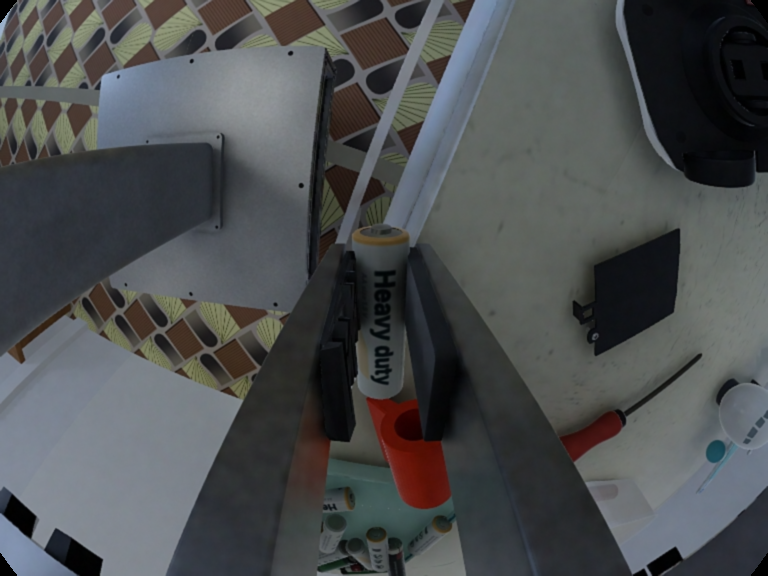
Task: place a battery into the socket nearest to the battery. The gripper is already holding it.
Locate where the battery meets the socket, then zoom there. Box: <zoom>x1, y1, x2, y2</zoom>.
<zoom>170, 180, 490, 500</zoom>
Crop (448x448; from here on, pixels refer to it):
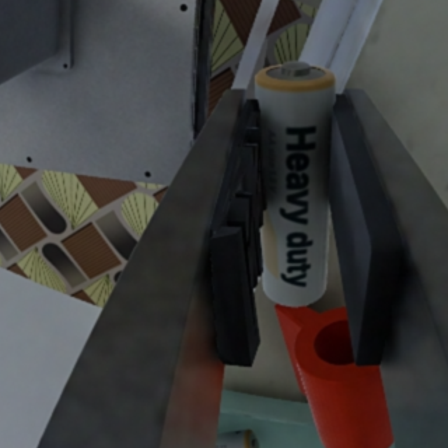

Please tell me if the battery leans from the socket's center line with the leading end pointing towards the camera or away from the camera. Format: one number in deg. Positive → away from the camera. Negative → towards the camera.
2

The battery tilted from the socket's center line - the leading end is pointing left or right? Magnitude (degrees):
Left, 10 deg

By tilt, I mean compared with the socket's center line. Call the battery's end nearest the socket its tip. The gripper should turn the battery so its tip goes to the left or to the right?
So the tip goes to the right.
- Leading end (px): (294, 287)
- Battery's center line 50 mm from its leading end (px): (295, 66)
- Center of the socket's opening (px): (343, 341)
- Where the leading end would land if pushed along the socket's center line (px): (310, 350)
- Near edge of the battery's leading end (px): (297, 309)
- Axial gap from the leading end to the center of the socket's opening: 22.5 mm
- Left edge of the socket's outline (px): (313, 348)
